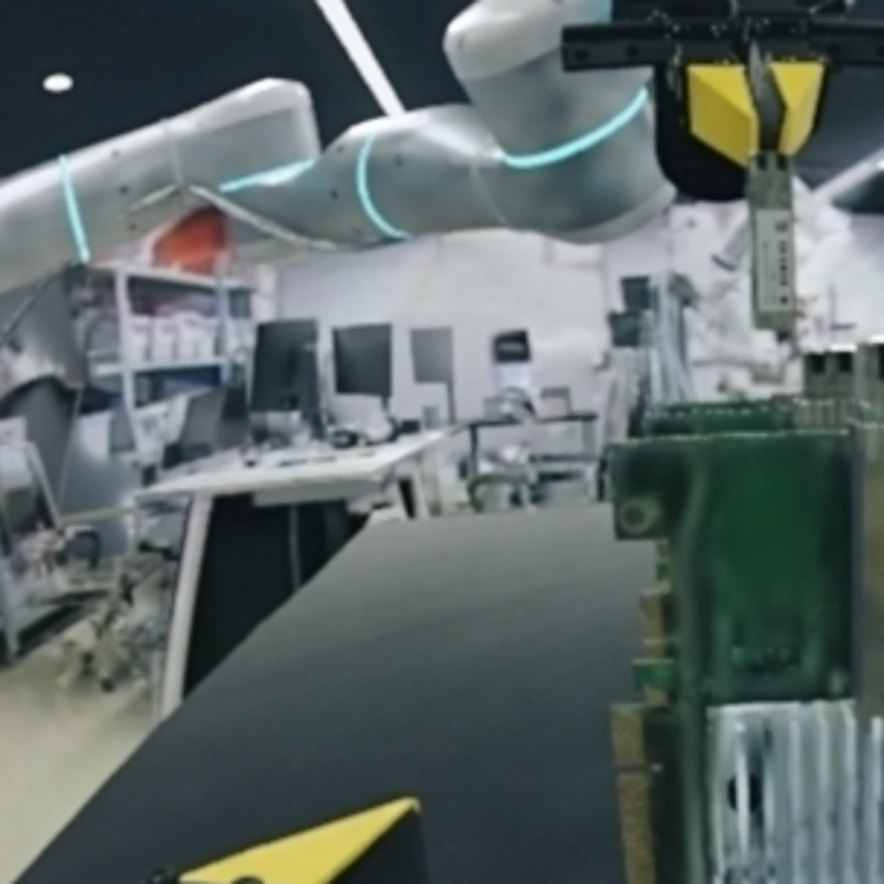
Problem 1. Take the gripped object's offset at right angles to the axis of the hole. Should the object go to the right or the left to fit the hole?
It should go to the right.

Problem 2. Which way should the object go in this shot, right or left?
It should go right.

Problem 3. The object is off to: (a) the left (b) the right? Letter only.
a
